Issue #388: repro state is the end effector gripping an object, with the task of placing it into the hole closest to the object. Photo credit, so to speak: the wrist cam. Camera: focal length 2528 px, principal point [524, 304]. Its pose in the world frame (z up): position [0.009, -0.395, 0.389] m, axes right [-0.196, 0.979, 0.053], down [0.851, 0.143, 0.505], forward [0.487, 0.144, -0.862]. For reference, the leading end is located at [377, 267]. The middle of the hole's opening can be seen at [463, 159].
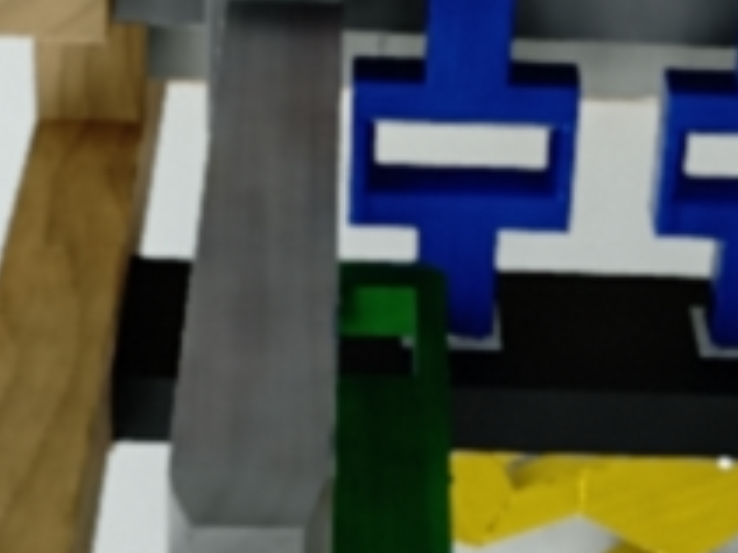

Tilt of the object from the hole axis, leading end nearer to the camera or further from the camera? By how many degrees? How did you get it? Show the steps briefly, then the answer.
If it were straight, the object would be seen about 29° from end-on
It's seen about 32° from end-on
Its tail end leans 32 - 29 = 3° further from the camera, so its leading end points nearer to the camera
=> Nearer, 3°
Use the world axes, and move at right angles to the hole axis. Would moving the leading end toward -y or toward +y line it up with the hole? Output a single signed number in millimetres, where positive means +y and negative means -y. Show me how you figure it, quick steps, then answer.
Move to the right ≈ 8.2 mm, along [-0.21, 0.98, 0.00]
Move further from the camera ≈ 1.1 mm, along [0.98, 0.21, 0.00]
y: 8.2 × 0.98 + 1.1 × 0.21 = 8.3 mm
=> +8.3
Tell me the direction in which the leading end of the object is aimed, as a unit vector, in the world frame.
[-0.05, 0.00, -1.00]
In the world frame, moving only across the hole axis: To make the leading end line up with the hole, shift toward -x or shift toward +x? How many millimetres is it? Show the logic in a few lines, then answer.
Move to the right ≈ 8.2 mm, along [-0.21, 0.98, 0.00]
Move further from the camera ≈ 1.1 mm, along [0.98, 0.21, 0.00]
x: 8.2 × -0.21 + 1.1 × 0.98 = -0.6 mm
=> -x, 0.6 mm
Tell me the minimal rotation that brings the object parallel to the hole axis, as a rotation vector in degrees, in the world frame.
[0, -3, 0]
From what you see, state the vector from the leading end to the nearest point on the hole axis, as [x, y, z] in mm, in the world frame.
[-0.6, 8.3, 0.0]
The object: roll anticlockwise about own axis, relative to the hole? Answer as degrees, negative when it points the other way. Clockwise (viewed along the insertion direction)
0
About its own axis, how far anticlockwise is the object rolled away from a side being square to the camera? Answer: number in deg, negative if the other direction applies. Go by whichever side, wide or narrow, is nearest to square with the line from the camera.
-1
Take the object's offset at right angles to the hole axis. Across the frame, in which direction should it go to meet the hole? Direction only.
right
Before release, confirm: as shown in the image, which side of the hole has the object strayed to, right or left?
Left
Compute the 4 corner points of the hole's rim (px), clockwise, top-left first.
[371, 123], [557, 129], [552, 195], [369, 189]
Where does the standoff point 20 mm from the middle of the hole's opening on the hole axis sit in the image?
[470, 261]
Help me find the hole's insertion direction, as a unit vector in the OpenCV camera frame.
[-0.05, -0.50, 0.86]
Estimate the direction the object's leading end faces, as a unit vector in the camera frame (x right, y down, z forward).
[-0.04, -0.55, 0.83]
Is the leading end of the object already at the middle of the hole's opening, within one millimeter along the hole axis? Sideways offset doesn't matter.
No
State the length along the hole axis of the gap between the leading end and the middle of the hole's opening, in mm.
22.5 mm
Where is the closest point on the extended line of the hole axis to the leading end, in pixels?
[471, 275]
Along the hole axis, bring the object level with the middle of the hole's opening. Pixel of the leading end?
[377, 152]
